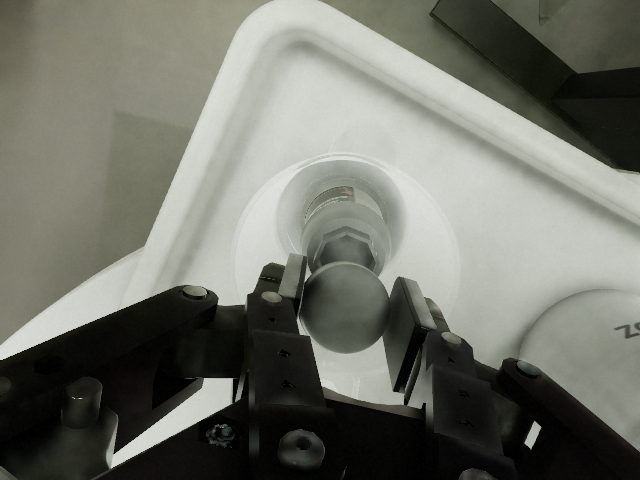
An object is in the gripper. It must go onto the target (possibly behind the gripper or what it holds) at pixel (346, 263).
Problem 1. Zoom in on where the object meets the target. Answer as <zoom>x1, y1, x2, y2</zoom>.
<zoom>210, 200, 400, 390</zoom>
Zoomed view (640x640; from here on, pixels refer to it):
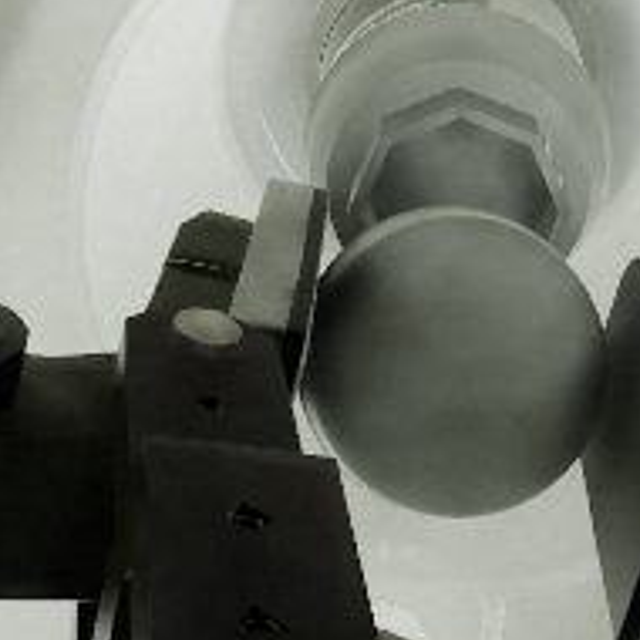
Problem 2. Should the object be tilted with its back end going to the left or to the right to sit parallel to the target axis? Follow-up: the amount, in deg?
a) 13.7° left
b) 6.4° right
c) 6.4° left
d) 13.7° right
c
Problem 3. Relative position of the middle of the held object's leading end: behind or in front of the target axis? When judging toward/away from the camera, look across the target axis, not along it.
behind
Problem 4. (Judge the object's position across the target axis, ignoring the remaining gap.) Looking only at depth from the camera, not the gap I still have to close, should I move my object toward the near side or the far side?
Toward the near side.
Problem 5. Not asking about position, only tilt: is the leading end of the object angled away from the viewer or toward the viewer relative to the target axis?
away
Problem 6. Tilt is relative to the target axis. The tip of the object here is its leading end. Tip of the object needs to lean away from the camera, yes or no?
No
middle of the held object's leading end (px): (449, 360)
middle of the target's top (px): (459, 213)
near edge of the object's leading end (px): (435, 206)
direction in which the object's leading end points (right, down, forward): [-0.06, 0.07, 1.00]
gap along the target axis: 21.7 mm
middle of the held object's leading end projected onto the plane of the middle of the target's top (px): (446, 282)
